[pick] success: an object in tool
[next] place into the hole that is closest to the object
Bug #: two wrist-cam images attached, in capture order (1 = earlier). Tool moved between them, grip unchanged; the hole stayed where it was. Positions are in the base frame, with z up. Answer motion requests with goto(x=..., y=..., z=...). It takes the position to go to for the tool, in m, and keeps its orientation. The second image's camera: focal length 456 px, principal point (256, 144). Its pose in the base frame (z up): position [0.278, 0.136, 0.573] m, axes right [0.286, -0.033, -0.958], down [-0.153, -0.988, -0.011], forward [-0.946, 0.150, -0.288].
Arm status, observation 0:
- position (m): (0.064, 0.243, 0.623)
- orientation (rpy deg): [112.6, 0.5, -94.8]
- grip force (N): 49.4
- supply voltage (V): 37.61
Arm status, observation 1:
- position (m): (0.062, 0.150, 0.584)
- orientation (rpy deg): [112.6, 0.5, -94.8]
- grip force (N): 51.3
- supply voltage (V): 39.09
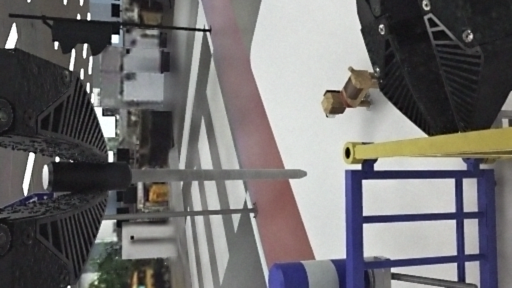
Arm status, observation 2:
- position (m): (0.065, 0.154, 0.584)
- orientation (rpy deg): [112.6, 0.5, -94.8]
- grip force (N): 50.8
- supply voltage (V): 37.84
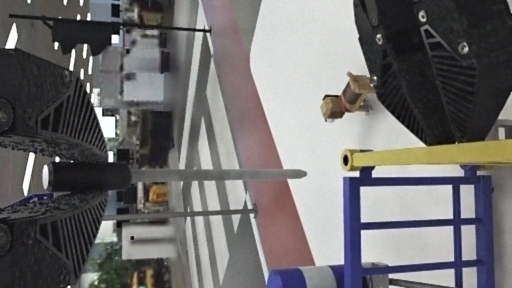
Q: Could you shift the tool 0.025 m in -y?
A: goto(x=0.065, y=0.129, z=0.584)
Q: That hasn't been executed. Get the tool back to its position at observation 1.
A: goto(x=0.062, y=0.150, z=0.584)
